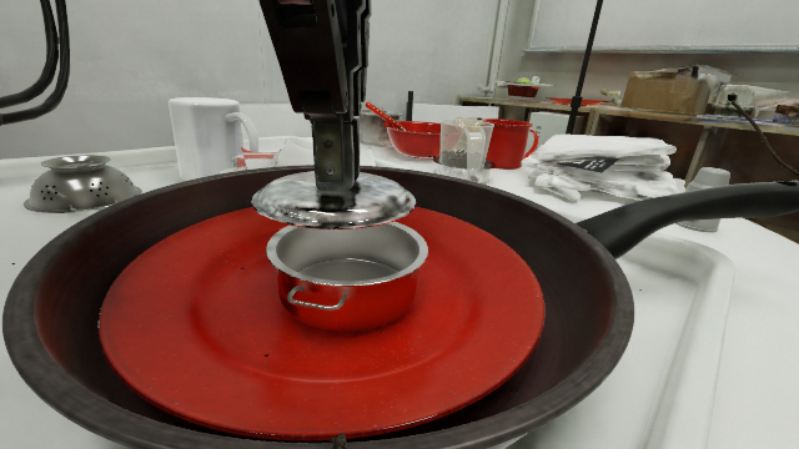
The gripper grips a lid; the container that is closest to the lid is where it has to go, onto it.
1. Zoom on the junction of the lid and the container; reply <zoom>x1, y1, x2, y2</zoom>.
<zoom>100, 10, 470, 380</zoom>
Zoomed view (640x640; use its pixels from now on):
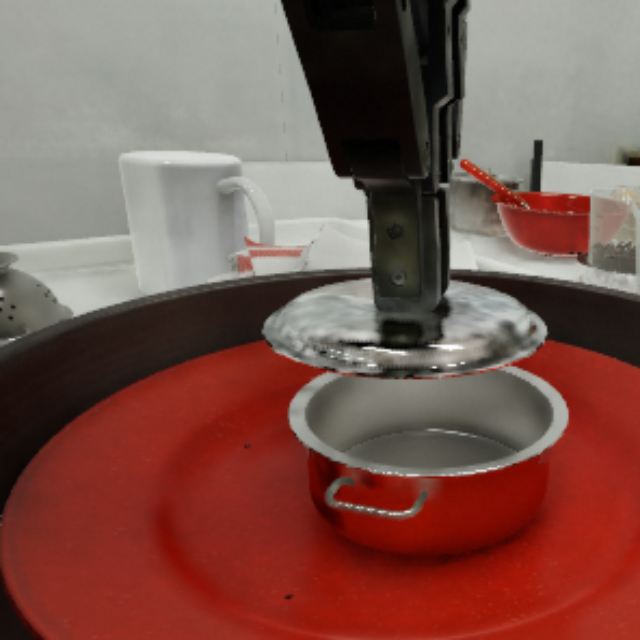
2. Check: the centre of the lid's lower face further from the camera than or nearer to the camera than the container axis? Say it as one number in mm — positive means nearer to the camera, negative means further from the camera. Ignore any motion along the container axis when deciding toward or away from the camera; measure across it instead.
-3
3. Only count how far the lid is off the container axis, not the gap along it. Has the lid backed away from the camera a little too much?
Yes
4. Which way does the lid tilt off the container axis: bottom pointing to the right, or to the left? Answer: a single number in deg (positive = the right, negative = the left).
0
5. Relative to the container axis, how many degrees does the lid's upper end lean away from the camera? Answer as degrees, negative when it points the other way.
0
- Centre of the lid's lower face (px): (410, 325)
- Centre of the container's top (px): (432, 402)
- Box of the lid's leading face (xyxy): [262, 289, 546, 379]
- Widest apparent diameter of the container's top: 281 px
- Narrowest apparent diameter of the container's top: 122 px
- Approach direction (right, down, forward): [-0.06, 0.92, 0.38]
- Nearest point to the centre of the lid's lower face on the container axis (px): (433, 328)
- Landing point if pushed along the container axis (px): (410, 398)
